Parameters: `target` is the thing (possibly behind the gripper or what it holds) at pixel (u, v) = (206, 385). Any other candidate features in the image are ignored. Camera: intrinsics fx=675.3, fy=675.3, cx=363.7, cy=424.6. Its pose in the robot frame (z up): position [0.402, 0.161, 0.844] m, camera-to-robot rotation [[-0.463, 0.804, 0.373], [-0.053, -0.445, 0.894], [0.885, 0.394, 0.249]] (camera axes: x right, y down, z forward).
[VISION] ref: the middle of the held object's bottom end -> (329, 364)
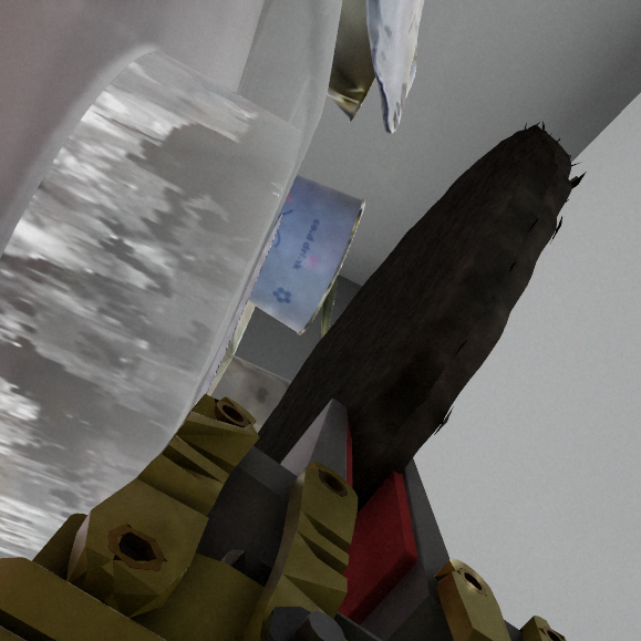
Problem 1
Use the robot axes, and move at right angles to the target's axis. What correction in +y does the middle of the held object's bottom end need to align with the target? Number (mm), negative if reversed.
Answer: -3.6

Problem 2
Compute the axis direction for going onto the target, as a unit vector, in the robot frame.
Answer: [0.00, 0.00, -1.00]

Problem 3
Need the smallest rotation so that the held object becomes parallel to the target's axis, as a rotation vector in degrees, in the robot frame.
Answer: [-6, -10, 0]

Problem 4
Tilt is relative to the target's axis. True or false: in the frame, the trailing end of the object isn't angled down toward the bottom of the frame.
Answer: False

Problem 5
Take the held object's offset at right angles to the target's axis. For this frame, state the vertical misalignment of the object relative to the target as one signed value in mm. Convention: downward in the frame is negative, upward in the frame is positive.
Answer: +26.1 mm

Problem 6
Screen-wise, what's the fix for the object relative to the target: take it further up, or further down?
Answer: Take it further down on the screen.

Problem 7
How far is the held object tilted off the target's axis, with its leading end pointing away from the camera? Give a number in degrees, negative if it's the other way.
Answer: 1

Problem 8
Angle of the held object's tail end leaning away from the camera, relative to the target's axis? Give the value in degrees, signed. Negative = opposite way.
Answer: -1
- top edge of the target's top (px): (281, 217)
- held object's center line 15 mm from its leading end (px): (360, 387)
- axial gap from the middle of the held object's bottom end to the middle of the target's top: 37.5 mm
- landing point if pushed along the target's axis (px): (235, 320)
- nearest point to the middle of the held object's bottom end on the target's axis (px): (298, 425)
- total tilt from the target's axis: 12°
